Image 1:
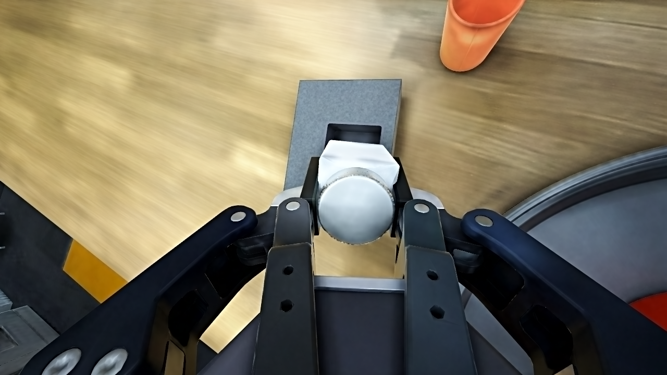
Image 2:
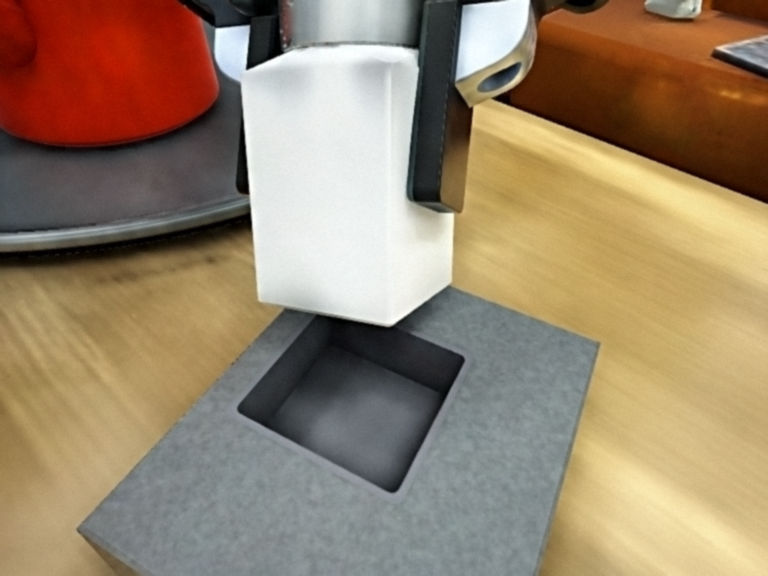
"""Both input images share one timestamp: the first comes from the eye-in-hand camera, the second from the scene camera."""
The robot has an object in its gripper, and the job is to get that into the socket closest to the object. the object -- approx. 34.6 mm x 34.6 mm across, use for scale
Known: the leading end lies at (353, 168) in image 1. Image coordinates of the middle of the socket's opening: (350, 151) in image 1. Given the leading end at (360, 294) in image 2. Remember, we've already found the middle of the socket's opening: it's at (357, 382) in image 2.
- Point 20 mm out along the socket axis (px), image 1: (343, 145)
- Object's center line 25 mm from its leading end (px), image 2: (358, 188)
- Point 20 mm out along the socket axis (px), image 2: (358, 325)
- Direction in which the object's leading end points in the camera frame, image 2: [0.00, 0.96, 0.29]
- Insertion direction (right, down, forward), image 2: [-0.05, 0.72, 0.69]
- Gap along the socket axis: 14.3 mm
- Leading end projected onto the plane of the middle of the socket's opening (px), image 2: (358, 333)
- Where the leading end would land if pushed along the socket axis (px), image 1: (357, 171)
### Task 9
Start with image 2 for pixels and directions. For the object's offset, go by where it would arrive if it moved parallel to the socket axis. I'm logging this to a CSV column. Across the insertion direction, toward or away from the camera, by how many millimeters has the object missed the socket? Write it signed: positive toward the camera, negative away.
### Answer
-15.4
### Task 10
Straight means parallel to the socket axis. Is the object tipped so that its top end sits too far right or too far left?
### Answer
left
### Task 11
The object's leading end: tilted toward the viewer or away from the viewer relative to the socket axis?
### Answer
Toward
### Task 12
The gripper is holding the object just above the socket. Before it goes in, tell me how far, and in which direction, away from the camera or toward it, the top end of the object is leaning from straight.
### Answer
27 degrees, away from the camera
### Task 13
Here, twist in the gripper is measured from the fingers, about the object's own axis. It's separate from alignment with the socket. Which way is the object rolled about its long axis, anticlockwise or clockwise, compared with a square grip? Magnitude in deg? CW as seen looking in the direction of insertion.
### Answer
6° clockwise
